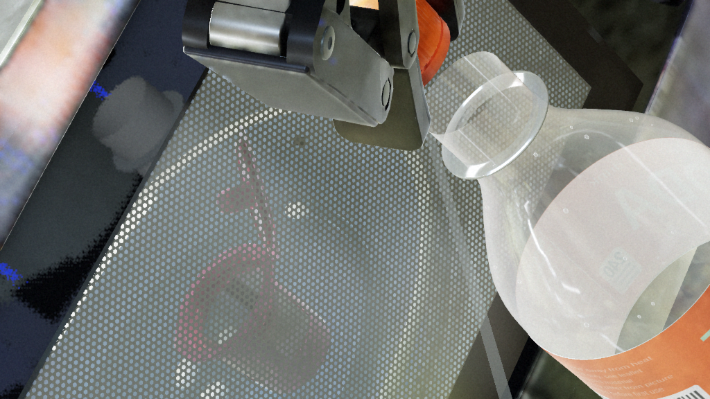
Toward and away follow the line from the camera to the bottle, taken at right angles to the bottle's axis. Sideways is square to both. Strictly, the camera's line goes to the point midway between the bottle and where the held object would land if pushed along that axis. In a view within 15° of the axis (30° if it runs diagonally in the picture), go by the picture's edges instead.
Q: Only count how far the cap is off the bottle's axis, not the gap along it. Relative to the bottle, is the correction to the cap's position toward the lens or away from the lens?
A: Away from the lens

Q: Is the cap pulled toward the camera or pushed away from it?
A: pulled

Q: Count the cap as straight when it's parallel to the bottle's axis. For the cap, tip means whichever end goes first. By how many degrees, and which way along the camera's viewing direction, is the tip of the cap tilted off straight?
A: 2° away from the camera

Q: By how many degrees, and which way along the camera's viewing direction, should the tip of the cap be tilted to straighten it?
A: 2° toward the camera

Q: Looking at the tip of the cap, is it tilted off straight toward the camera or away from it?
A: Away

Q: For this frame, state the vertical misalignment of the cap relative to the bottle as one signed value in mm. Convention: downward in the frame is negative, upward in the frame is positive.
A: -5 mm

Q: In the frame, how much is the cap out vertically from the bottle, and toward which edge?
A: 5 mm, toward the bottom edge

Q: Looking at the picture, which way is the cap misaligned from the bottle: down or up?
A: Down

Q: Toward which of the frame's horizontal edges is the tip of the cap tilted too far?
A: Toward the bottom edge

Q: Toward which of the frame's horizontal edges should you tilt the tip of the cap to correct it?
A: Toward the top edge

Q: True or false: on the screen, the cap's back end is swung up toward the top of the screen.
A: True
